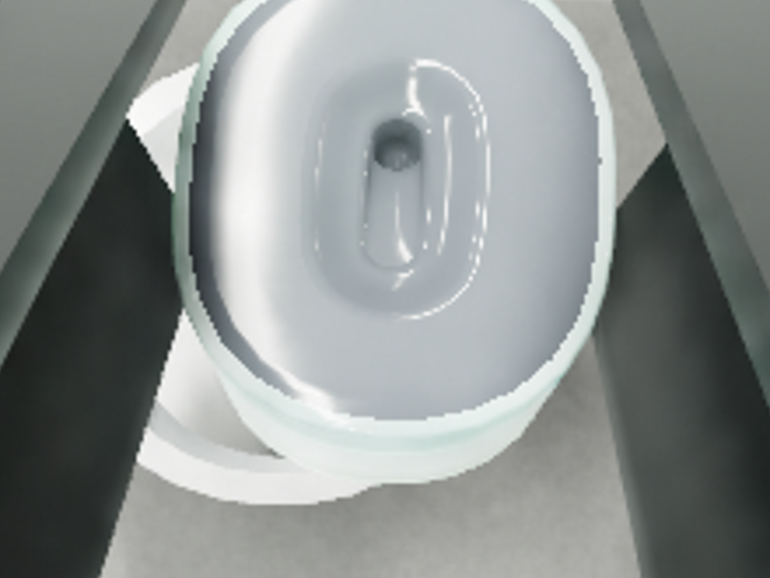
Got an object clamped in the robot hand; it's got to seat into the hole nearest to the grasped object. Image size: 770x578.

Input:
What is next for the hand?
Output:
Tilt the object's back end 2° to the left and 10° toward the bottom of the picture, pivoting on its leading end. Shift the object 9 mm to the left and 1 mm toward the top of the picture. Then slide it straight in.
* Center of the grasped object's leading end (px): (388, 290)
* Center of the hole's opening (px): (274, 279)
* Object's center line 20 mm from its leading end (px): (391, 238)
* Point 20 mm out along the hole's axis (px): (247, 278)
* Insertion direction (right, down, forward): [0.04, -0.02, 1.00]
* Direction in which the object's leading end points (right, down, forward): [0.00, 0.15, 0.99]
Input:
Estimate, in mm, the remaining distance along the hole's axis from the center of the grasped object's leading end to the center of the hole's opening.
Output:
Can't tell exactly when looking along the axis: about 4 to 19 mm. A side view would settle it.
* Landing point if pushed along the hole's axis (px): (390, 290)
